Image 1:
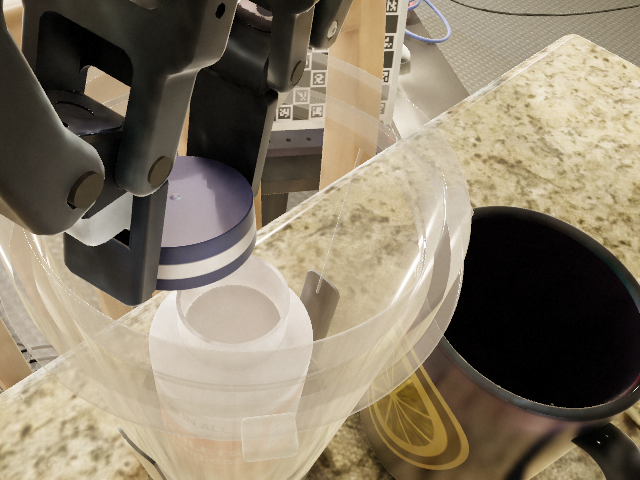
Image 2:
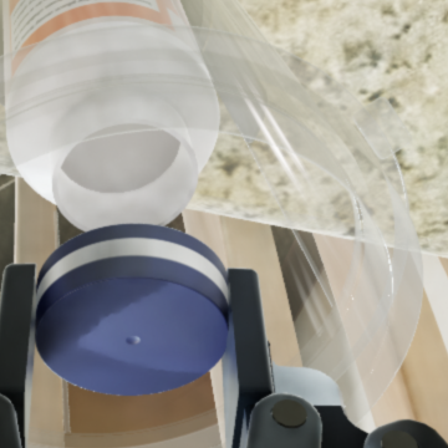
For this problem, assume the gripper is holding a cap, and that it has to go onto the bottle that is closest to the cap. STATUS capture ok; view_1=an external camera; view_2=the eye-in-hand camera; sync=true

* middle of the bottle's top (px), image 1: (234, 297)
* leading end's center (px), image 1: (180, 237)
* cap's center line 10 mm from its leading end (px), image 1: (176, 207)
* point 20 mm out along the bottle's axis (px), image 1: (235, 253)
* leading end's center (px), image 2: (133, 287)
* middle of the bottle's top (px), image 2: (126, 180)
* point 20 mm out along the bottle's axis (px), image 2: (138, 240)
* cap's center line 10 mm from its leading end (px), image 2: (133, 326)
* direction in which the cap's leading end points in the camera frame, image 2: [-0.06, -0.62, 0.78]
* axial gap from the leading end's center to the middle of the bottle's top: 15 mm
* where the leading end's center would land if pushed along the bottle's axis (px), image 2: (125, 242)
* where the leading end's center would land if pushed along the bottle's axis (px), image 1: (183, 270)

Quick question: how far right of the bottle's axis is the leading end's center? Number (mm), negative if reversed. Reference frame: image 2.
-3

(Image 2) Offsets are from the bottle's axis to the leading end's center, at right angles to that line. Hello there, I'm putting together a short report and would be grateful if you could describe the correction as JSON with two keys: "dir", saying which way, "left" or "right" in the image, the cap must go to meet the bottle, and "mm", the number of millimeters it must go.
{"dir": "right", "mm": 3}

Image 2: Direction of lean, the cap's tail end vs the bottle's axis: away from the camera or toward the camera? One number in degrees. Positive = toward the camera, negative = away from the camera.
-7

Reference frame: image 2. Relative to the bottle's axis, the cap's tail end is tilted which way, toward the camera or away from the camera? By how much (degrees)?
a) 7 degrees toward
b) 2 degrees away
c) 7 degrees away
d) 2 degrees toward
c

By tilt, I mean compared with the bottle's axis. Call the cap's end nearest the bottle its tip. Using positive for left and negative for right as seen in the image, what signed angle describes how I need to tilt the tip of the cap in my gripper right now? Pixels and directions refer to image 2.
9°

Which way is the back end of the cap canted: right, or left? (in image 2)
It's canted left.

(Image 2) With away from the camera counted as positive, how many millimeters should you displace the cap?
-17 mm

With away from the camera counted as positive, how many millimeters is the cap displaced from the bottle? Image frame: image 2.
17 mm

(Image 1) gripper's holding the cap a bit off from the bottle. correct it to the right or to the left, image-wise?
to the right

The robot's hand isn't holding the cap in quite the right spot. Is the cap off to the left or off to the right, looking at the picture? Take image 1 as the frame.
It's off to the left.

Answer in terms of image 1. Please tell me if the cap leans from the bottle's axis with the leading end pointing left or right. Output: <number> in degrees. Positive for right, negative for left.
2

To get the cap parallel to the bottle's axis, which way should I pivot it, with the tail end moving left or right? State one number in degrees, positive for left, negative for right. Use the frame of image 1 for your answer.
-2
